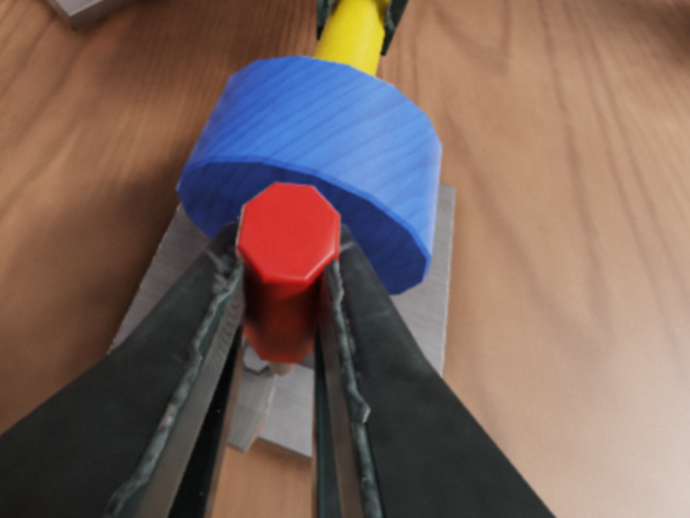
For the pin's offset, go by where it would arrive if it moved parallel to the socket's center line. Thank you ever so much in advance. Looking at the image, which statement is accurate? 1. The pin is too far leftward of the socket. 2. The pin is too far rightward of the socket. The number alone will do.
2
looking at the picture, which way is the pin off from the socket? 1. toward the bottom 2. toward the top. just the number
1
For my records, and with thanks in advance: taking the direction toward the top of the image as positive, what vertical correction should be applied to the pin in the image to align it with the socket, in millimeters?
+4 mm
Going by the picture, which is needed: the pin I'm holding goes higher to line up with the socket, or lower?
higher
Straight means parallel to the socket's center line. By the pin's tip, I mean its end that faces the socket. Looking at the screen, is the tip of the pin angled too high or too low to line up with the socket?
Too low
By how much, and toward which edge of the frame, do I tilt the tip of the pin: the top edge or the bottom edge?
5.5° toward the top edge
